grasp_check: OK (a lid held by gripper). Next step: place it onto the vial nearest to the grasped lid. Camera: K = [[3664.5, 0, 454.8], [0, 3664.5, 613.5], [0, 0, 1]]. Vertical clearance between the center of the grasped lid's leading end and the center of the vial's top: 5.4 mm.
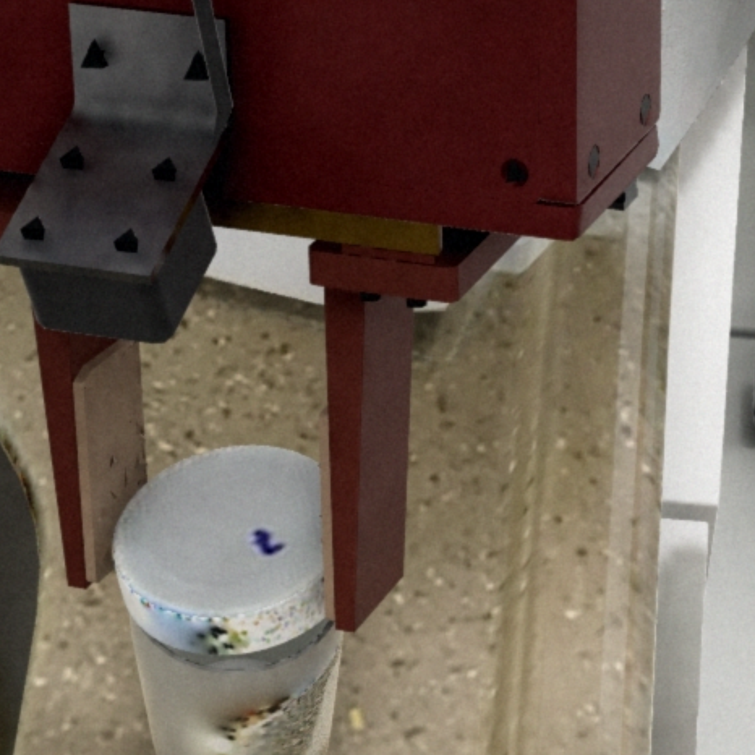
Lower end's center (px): (240, 567)
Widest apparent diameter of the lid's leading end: 241 px
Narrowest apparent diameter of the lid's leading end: 169 px
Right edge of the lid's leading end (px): (360, 549)
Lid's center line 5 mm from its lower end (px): (235, 547)
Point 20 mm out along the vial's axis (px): (233, 516)
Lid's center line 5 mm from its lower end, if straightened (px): (240, 550)
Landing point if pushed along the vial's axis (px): (241, 584)
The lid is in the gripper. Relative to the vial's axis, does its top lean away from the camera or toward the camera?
Away
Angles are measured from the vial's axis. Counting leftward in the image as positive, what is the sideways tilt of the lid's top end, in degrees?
9°
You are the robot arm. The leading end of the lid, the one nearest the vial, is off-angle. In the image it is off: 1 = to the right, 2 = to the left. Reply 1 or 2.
1
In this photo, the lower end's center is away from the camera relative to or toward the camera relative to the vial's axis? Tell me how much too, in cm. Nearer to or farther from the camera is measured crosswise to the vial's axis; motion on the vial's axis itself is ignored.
Toward, 0.1 cm
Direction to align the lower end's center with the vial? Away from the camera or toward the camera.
Away
